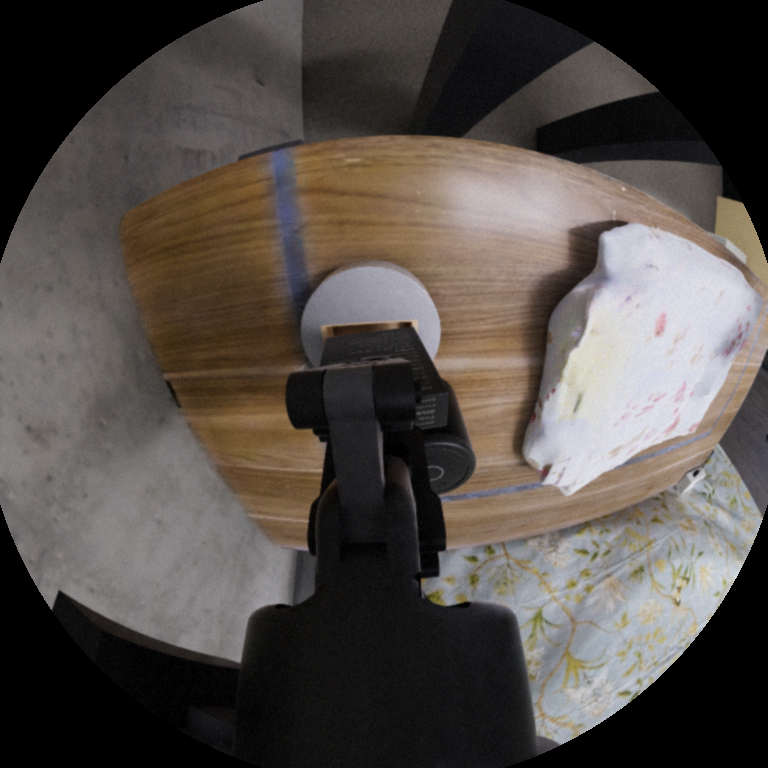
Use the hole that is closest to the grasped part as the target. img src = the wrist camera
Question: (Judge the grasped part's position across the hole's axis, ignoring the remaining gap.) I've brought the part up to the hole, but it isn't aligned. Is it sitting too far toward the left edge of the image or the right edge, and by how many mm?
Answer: The right edge, 1.7 mm

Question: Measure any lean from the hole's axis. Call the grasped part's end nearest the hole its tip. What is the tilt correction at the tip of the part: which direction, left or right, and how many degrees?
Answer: Right, 5°

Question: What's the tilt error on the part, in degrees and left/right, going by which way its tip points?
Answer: 5° left

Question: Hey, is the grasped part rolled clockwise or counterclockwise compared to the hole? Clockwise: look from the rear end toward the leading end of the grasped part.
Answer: counterclockwise
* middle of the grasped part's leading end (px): [371, 344]
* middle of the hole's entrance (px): [369, 337]
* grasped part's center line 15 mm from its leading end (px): [372, 352]
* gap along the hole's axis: 14.4 mm
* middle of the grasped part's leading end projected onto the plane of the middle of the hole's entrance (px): [371, 336]
